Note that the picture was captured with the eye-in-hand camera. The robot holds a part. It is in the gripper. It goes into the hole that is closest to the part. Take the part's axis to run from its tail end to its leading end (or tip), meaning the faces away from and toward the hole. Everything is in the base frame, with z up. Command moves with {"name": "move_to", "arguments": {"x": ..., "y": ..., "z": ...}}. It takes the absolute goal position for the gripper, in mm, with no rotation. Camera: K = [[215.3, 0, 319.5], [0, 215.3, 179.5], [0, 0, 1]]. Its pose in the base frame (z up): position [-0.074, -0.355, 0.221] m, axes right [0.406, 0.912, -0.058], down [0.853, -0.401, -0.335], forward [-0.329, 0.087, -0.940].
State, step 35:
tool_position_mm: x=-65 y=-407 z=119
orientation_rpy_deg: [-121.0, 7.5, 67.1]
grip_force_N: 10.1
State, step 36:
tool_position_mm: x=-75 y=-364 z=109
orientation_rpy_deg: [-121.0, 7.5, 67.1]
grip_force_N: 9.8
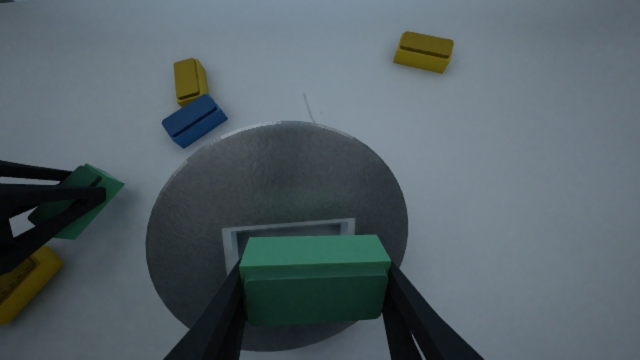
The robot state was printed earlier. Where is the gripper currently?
x=-75 y=-364 z=109
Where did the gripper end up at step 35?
x=-65 y=-407 z=119
